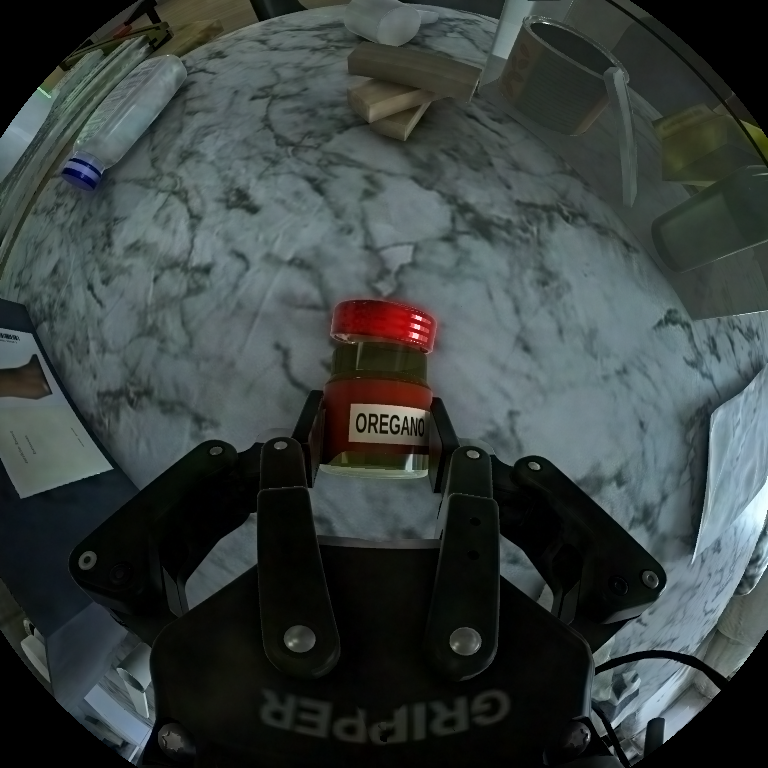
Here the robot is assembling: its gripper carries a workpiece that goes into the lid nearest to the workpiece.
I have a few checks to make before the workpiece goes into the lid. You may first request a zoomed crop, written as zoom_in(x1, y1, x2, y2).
zoom_in(290, 290, 510, 510)
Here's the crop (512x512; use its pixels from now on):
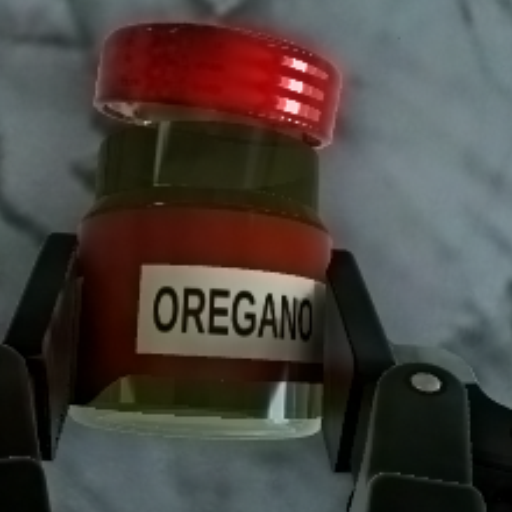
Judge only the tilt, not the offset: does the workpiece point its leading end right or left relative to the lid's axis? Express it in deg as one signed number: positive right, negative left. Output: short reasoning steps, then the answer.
Leading end at [209, 158]
30 mm back along its center line: [200, 323]
If it were straight, that would be at [183, 321]
The difference has a component of 17.3 px right
At about 5.61 px/mm, that's 17.3 / 5.61 = 3.1 mm
Its back end leans asin(3.1 / 30) = 6° that way, so its leading end points left
=> -6
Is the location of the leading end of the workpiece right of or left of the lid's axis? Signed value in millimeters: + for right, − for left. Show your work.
Leading end at [209, 158], lid at [211, 126]
Gap along the axis ≈ 5.8 mm
Pushed straight in, it lands at [214, 127]
Its miss has a component of 2.5 px right
Scale that way ≈ 5.48 px/mm
Offset = 2.5 / 5.48 = 0.5 mm
=> 0.5
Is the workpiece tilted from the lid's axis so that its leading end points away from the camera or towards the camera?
away
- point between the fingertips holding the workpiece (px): [201, 284]
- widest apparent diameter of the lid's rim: 224 px
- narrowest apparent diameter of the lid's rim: 30 px
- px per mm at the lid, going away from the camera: 0.7
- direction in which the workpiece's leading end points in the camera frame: [0.04, -0.97, 0.23]
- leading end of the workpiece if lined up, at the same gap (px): [206, 158]
